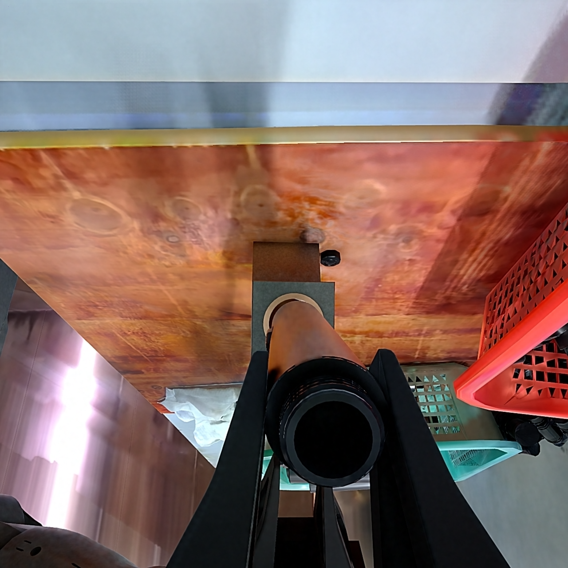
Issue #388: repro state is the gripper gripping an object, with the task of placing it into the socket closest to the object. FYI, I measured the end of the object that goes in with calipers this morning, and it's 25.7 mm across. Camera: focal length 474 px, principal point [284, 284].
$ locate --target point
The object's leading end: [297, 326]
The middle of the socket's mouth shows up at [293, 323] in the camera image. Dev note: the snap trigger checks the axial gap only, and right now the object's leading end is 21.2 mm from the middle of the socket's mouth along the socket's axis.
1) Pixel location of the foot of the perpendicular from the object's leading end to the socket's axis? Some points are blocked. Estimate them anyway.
[297, 326]
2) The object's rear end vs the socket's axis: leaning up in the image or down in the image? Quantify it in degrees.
3.8° down
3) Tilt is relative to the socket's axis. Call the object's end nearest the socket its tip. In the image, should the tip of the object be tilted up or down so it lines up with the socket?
down
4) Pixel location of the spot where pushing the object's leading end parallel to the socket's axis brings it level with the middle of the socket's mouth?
[293, 323]
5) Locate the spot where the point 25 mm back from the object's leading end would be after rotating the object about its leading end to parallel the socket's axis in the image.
[303, 330]
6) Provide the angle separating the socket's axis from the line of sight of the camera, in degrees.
6.4
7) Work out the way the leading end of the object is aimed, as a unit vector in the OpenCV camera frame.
[-0.01, -0.05, 1.00]
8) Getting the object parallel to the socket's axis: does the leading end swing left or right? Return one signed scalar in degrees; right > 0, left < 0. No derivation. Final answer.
-3.3
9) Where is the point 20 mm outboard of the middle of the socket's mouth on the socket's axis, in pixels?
[297, 326]
